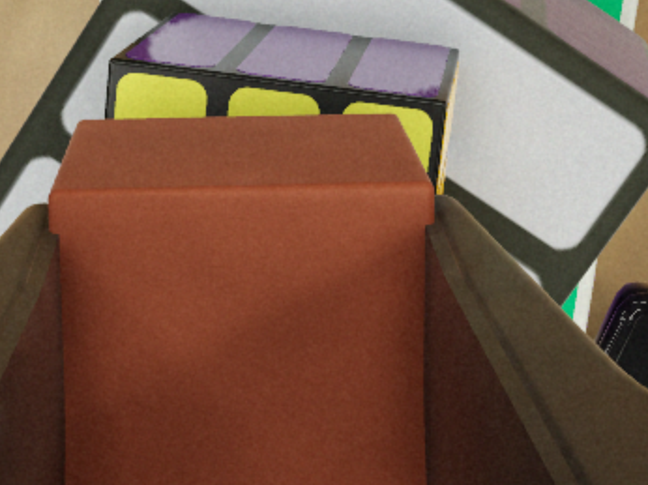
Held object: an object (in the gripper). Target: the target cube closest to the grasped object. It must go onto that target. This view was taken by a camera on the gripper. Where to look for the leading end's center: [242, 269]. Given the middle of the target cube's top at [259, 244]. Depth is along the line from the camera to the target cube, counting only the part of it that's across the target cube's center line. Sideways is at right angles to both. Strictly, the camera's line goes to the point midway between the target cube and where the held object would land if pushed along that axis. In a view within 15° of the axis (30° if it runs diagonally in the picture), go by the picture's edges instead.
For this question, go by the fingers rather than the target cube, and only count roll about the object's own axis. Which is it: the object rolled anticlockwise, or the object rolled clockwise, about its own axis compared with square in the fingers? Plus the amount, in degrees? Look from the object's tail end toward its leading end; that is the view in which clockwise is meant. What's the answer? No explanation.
0°
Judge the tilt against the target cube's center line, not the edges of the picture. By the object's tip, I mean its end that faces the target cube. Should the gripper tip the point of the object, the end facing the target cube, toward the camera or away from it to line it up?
Toward the camera
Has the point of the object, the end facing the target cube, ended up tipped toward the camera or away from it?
Away from it
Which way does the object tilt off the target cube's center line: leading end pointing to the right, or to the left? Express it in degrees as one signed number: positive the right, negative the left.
-8
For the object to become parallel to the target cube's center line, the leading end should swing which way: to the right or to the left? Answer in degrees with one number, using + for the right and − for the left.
8
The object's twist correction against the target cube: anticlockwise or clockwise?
The twist correction is clockwise.
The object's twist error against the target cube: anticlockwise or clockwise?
The twist error is anticlockwise.
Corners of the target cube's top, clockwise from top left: [107, 56], [448, 101], [407, 426], [80, 380]
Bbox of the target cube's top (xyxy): [80, 56, 448, 426]
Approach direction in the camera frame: [0.07, -0.21, 0.97]
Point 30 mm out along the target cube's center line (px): [197, 359]
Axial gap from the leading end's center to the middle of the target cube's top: 7.0 mm
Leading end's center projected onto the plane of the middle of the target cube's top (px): [254, 247]
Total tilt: 9°
